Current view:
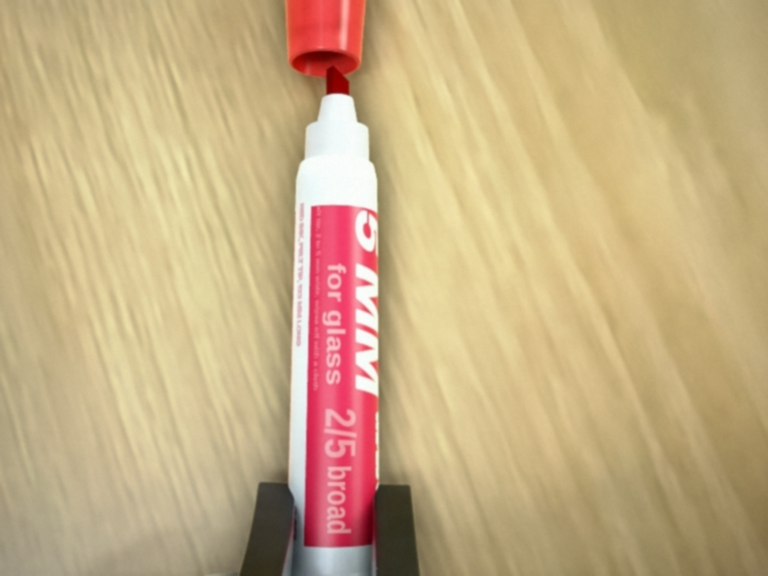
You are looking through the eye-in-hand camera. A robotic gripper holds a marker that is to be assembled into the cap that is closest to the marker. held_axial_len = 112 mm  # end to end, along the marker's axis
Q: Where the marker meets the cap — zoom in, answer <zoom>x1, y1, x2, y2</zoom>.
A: <zoom>240, 0, 450, 210</zoom>
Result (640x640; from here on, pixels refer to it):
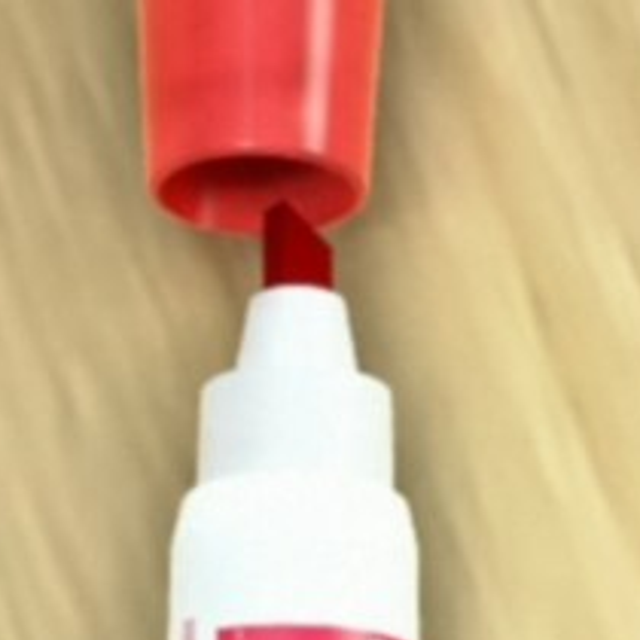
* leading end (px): (288,209)
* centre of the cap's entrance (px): (257,194)
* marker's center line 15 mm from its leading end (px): (286,422)
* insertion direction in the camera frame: [0.00, -0.99, 0.15]
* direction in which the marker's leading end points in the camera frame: [0.00, -0.99, 0.15]
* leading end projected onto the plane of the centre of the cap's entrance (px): (288,194)
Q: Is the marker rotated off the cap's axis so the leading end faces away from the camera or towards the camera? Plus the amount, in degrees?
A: 0 degrees
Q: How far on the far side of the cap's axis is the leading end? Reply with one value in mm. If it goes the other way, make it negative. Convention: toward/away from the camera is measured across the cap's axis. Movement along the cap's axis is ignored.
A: -0.2
